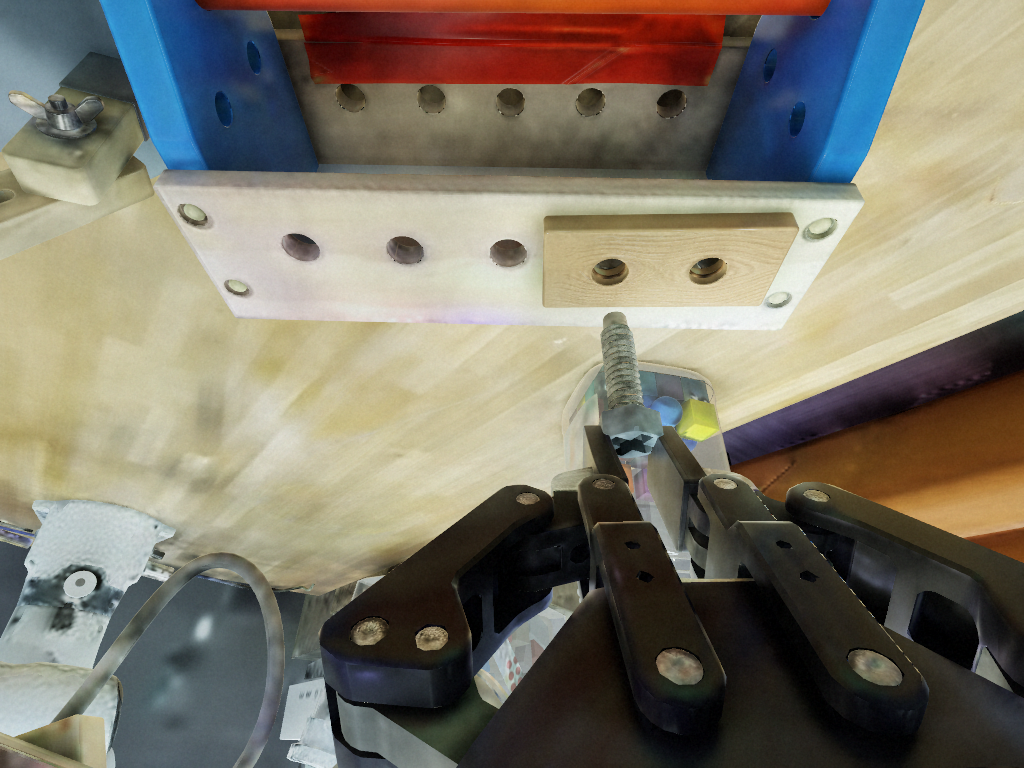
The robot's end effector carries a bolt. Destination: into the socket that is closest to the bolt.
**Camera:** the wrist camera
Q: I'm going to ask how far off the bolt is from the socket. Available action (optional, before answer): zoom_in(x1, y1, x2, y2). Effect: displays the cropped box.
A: zoom_in(510, 220, 720, 430)
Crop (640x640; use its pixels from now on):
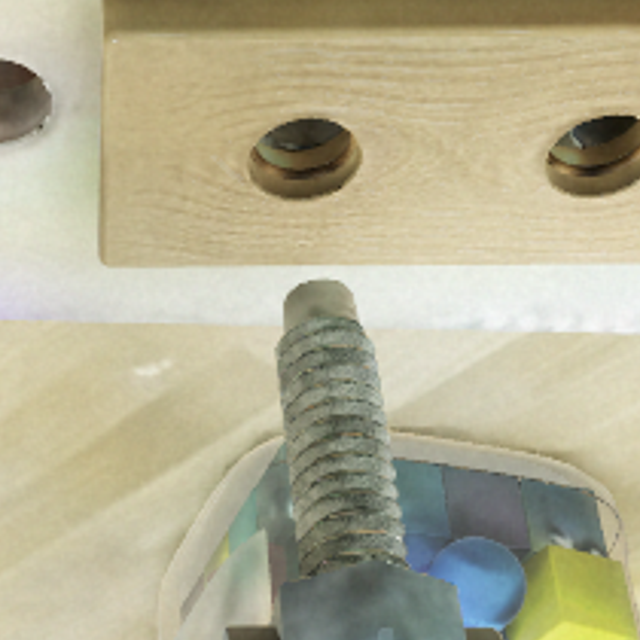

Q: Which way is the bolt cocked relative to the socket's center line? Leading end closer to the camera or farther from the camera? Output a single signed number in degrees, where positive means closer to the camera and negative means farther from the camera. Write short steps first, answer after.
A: If it were straight, the bolt would be seen about 50° from end-on
It's seen about 51° from end-on
Its rear end leans 51 - 50 = 1° farther from the camera, so its leading end points closer to the camera
=> +1

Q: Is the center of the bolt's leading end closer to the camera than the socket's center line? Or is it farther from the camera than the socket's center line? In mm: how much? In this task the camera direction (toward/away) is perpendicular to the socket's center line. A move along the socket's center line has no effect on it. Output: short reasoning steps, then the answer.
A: Leading end at [317, 299], socket at [304, 161]
Gap along the axis ≈ 20.5 mm
Pushed straight in, it lands at [304, 174]
Its miss has a component of 13.1 px farther from the camera
Scale that way ≈ 5.77 px/mm
Offset = 13.1 / 5.77 = 2.3 mm
=> 2.3 mm farther

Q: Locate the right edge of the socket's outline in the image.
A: [360, 153]

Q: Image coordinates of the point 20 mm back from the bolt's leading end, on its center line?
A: [335, 437]

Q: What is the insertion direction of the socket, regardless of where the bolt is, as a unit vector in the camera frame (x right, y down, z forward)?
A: [0.02, -0.83, 0.56]

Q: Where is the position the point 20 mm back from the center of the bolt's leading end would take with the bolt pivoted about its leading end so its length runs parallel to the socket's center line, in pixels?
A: [332, 435]

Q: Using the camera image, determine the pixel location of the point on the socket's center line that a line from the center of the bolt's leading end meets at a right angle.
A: [318, 286]

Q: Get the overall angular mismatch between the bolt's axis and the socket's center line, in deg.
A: 1
